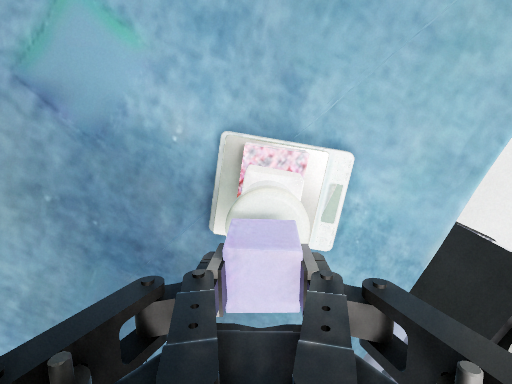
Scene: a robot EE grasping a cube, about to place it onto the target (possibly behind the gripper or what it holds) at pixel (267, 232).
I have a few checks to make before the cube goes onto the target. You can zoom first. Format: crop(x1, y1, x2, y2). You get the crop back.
crop(180, 150, 330, 300)
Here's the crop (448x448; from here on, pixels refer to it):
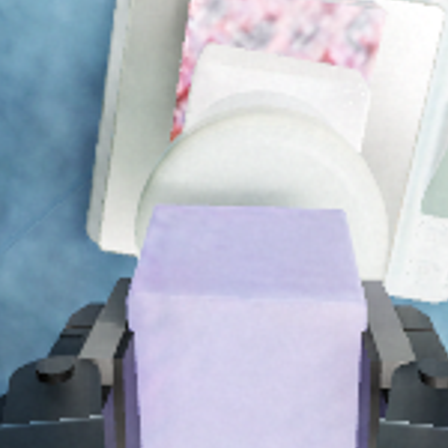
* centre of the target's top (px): (260, 246)
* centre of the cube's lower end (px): (250, 284)
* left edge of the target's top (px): (144, 244)
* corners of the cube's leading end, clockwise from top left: (150, 203), (348, 201), (344, 361), (160, 361)
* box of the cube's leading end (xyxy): [150, 201, 348, 361]
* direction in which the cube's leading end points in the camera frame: [0.04, -0.34, 0.94]
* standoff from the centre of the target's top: 12 mm
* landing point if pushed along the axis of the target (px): (251, 260)
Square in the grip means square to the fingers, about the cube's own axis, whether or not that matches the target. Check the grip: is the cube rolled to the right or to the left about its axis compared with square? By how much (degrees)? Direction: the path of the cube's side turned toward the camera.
1° left
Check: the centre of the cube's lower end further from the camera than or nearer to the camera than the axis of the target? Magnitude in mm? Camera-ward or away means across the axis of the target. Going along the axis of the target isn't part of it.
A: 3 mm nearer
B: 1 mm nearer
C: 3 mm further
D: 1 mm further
C
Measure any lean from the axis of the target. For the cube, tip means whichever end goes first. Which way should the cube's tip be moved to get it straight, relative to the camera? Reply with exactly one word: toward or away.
away
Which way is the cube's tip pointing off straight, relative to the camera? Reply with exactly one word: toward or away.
toward
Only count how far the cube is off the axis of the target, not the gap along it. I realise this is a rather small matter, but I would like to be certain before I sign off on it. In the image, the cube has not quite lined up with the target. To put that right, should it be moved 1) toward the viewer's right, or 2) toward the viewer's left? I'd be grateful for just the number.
1
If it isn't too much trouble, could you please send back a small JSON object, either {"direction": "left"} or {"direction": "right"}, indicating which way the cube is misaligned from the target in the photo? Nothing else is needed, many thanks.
{"direction": "left"}
